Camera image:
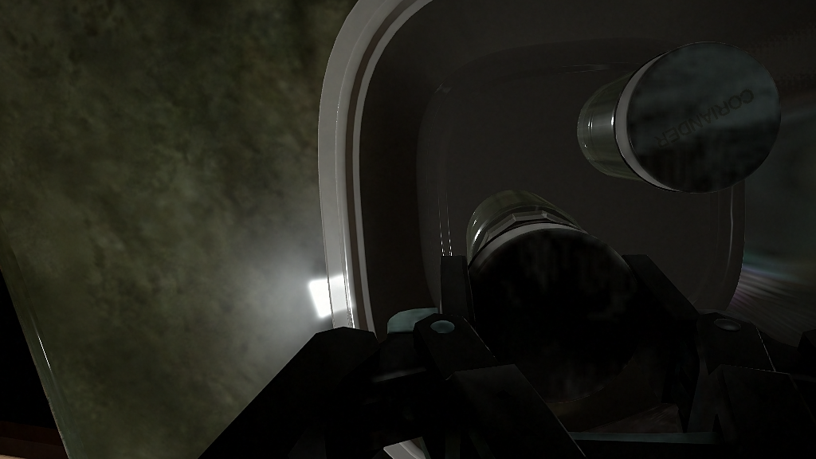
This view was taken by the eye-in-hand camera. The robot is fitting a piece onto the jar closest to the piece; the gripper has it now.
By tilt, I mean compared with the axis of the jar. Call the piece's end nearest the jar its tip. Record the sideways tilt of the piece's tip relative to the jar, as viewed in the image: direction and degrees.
Left, 3°
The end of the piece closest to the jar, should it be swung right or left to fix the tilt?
It should be swung right.
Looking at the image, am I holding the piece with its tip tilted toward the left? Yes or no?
Yes
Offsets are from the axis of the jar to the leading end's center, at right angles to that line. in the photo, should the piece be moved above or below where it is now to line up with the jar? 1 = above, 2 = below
1
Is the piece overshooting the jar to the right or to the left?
left
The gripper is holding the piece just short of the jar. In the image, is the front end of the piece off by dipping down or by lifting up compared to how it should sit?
down
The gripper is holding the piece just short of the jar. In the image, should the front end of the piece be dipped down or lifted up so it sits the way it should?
up
